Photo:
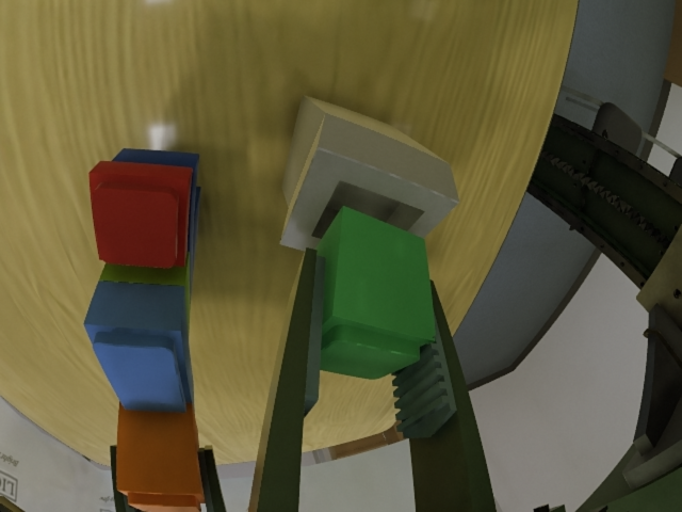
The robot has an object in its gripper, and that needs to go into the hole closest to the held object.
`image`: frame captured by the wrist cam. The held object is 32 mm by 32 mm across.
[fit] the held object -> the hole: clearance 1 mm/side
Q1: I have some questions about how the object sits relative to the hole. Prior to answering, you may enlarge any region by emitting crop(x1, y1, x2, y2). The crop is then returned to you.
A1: crop(200, 150, 510, 460)
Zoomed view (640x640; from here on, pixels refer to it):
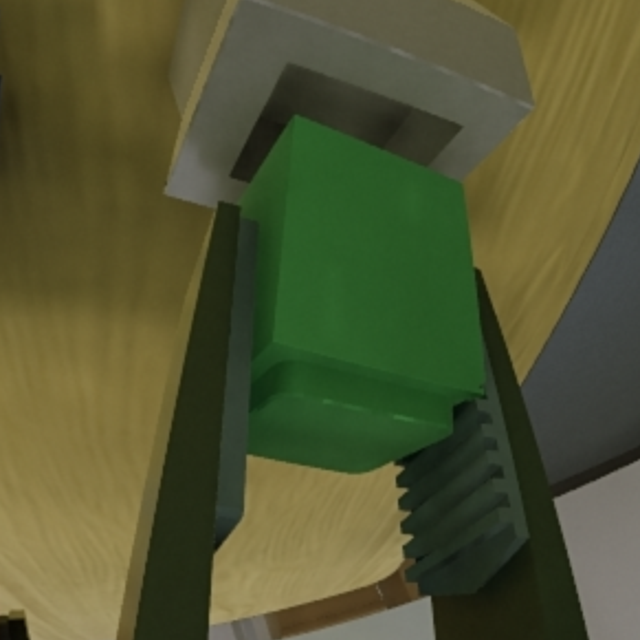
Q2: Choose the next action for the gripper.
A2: Swing the object's tail end 4.5° away from the camera, pivoting on its leading end. Roll it 3.5° counterclockwise, as seen from its tail end. Then slide it straight in.
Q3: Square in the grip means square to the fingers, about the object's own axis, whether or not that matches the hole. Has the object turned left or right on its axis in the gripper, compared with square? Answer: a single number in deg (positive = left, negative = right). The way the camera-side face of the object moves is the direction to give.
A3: -6.2
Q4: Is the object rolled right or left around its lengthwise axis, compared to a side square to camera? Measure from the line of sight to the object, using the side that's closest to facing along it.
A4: Right
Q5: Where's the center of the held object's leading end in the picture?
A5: [337, 204]
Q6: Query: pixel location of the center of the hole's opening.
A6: [339, 152]
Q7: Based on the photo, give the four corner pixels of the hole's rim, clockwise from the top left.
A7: [287, 61], [464, 126], [377, 220], [228, 177]
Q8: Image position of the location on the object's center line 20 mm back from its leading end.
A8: [334, 301]
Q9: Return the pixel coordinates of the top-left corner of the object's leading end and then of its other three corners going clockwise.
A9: [294, 112], [463, 182], [369, 273], [222, 225]
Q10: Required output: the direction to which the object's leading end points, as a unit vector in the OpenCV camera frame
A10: [0.07, -0.78, 0.62]
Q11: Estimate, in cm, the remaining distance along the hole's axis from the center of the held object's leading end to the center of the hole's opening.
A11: 1.22 cm
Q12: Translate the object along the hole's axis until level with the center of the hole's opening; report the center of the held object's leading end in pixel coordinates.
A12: [339, 152]
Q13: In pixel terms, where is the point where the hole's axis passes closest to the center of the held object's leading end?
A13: [337, 204]
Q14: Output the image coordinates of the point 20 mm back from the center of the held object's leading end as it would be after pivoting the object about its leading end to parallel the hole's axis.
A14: [332, 306]
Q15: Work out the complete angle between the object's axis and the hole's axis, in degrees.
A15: 4.5
